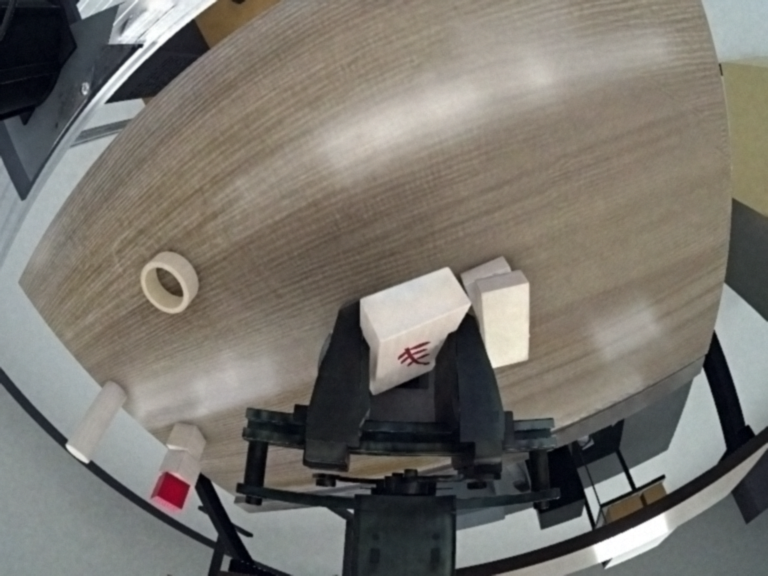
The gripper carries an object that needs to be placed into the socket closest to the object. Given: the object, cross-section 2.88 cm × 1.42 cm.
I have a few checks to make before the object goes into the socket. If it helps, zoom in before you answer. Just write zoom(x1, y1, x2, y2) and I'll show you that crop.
zoom(310, 270, 490, 450)
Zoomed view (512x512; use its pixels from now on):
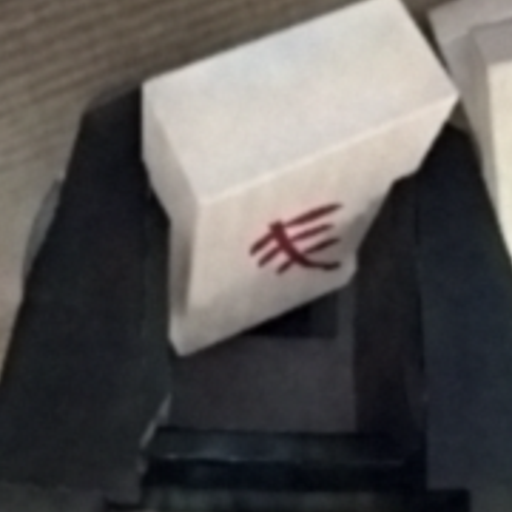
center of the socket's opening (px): (233, 278)
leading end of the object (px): (246, 280)
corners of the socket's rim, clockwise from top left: (132, 217), (337, 231), (337, 340), (123, 327)
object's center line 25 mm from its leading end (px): (264, 221)
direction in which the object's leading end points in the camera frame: [-0.06, 0.52, 0.85]
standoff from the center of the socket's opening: 1.7 mm
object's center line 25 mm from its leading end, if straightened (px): (266, 219)
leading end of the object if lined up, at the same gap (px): (234, 275)
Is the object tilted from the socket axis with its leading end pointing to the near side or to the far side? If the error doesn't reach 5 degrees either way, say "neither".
neither
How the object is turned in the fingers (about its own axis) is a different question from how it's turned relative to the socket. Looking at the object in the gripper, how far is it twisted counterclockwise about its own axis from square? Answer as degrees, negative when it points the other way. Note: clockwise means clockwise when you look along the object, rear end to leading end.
27
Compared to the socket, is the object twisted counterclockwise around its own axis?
yes
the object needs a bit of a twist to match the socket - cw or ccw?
cw
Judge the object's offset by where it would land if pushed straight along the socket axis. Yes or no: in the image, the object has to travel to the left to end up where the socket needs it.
Yes
